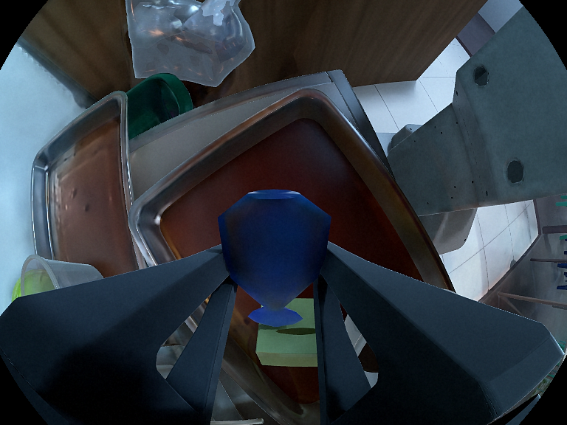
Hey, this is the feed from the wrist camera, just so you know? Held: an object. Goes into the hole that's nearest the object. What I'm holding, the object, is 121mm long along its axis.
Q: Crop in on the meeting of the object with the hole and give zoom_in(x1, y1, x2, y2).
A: zoom_in(160, 150, 380, 370)
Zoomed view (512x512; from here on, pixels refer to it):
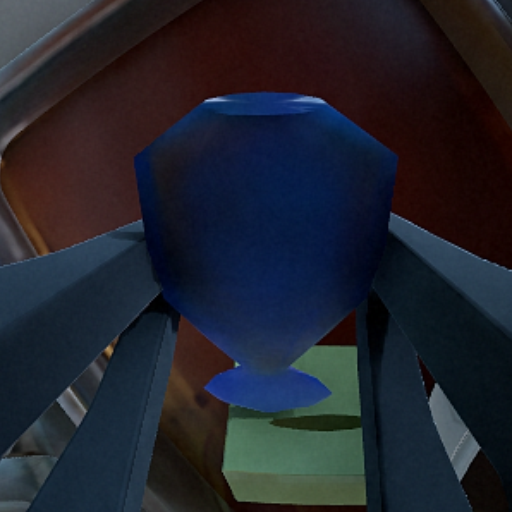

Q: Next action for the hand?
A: Swing the object's rear end 2.2 degrees left and 9.1 degrees away from the camera, pivoting on its leading end. Shift the object 17.6 mm right and 2.2 mm toward the camera. Then guide it straight in.
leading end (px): (268, 407)
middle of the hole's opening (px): (326, 422)
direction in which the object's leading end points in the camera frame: [-0.03, 0.66, 0.76]
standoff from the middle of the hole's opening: 5.2 mm
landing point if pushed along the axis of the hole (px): (269, 413)
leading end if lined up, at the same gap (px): (328, 417)
